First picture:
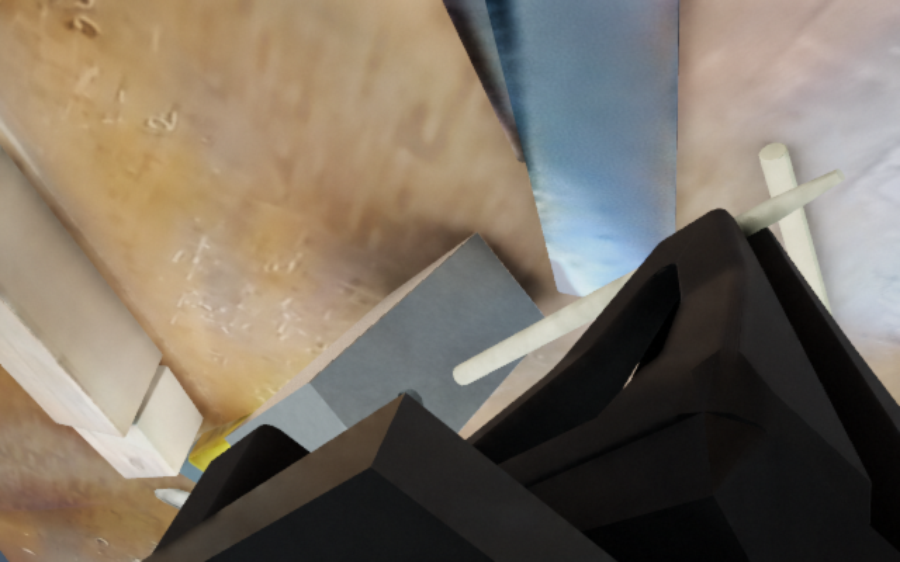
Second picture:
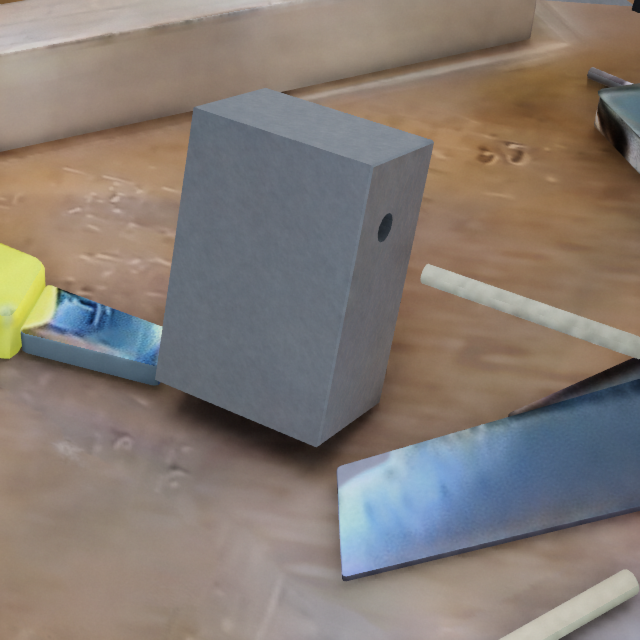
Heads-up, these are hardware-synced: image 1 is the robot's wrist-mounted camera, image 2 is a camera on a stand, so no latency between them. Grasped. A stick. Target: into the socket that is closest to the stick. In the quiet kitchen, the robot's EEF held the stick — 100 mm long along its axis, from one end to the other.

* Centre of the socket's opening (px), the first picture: [410, 403]
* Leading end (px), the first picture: [461, 375]
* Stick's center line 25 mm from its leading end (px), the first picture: [529, 339]
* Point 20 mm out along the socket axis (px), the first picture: [458, 377]
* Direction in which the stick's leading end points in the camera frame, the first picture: [-0.56, 0.38, 0.74]
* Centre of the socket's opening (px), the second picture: [385, 227]
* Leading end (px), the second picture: [425, 273]
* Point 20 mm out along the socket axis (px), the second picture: [461, 254]
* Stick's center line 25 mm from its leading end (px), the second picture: [523, 307]
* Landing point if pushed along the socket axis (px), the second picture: [376, 256]
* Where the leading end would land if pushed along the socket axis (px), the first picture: [431, 391]
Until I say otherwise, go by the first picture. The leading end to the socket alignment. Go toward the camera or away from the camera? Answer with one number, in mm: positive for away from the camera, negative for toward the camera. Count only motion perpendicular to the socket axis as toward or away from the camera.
-7.1
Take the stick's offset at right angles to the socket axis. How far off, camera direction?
7.1 mm too far from the camera.
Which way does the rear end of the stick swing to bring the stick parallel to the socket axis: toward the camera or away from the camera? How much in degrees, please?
0 deg
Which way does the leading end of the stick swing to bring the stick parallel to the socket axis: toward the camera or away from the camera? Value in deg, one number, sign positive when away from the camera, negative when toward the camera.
0
